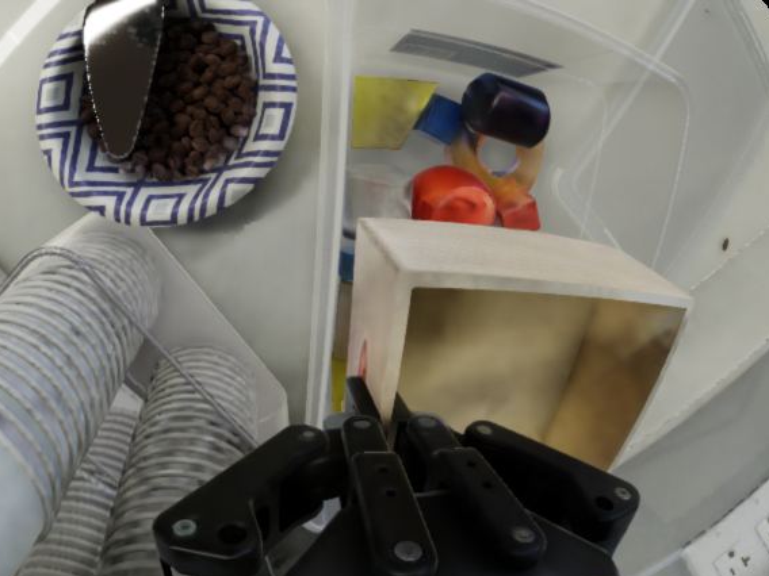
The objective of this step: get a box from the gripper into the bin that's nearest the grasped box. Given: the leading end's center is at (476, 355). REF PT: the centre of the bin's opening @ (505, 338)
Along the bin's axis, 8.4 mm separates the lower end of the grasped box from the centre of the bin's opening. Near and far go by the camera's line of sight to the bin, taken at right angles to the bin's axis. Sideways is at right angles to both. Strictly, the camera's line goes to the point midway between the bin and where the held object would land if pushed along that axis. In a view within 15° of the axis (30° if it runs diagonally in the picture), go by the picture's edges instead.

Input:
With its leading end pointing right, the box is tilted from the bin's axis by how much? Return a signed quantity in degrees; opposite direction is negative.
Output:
-1
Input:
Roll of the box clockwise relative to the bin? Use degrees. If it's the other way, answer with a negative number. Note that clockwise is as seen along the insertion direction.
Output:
-2
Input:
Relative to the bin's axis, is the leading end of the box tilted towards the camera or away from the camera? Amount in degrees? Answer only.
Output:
0 degrees
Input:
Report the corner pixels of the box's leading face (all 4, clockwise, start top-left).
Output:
(356, 217), (610, 243), (539, 442), (338, 457)
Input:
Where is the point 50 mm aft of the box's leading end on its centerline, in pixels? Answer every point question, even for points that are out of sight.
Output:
(520, 421)
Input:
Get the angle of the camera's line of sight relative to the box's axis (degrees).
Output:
41 degrees
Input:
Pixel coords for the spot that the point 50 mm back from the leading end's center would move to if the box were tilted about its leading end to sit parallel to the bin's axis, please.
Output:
(520, 422)
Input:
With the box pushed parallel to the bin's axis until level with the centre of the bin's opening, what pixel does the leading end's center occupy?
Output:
(470, 346)
